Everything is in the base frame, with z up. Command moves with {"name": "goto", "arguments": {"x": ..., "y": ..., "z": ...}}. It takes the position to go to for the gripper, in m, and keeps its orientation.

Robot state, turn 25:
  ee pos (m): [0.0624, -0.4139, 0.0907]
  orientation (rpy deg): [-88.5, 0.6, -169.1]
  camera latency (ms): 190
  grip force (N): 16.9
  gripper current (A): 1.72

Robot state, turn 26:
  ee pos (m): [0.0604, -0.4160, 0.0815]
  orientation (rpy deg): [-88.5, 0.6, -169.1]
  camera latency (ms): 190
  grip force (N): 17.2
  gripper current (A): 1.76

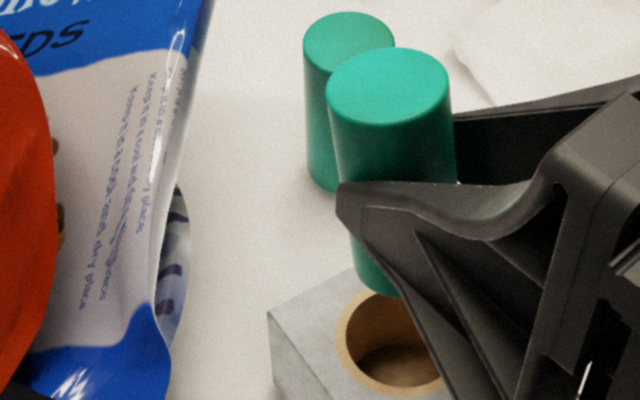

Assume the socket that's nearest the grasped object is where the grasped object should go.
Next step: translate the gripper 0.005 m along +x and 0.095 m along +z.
{"name": "goto", "arguments": {"x": 0.0654, "y": -0.4160, "z": 0.1765}}

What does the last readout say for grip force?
17.2 N

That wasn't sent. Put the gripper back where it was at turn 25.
{"name": "goto", "arguments": {"x": 0.0624, "y": -0.4139, "z": 0.0907}}
